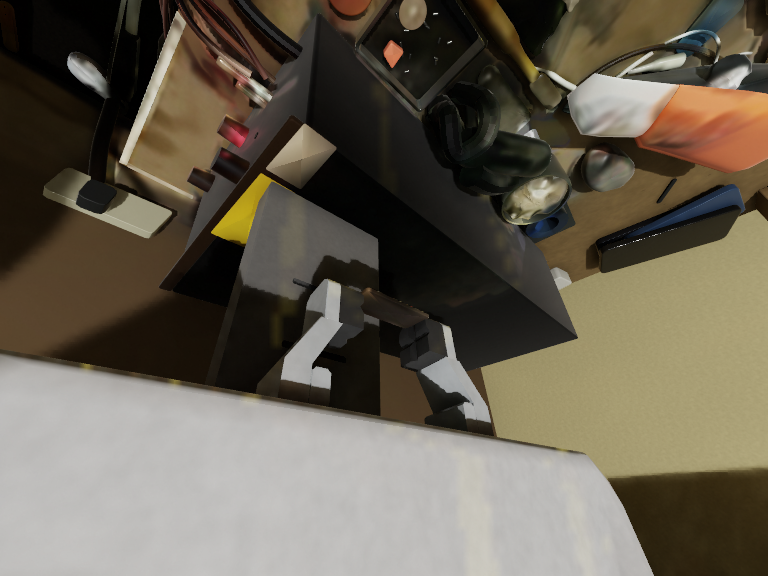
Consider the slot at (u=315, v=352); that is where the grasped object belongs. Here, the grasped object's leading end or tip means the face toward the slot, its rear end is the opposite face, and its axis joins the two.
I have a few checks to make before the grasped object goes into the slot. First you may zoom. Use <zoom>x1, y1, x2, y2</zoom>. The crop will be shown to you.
<zoom>230, 200, 450, 420</zoom>
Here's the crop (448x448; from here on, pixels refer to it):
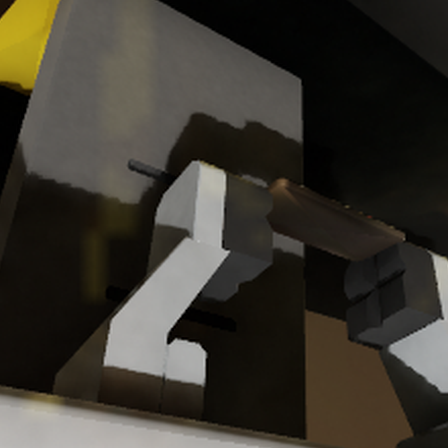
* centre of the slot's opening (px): (175, 310)
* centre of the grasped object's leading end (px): (297, 238)
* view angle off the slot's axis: 35 degrees
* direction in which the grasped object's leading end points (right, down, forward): [-0.60, 0.39, 0.69]
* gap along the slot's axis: 30.4 mm
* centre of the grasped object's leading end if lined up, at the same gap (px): (256, 258)
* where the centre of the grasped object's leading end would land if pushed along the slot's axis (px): (215, 288)
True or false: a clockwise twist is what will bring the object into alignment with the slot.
False
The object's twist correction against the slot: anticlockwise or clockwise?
The twist correction is anticlockwise.
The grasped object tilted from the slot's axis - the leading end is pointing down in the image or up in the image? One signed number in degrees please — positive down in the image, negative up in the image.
-1
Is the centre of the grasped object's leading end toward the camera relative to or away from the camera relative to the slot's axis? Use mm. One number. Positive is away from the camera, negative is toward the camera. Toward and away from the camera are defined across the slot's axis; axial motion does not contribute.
12.5
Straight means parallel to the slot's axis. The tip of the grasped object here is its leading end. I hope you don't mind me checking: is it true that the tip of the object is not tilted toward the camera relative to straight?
Yes
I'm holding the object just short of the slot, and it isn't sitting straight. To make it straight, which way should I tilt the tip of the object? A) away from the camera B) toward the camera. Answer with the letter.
B
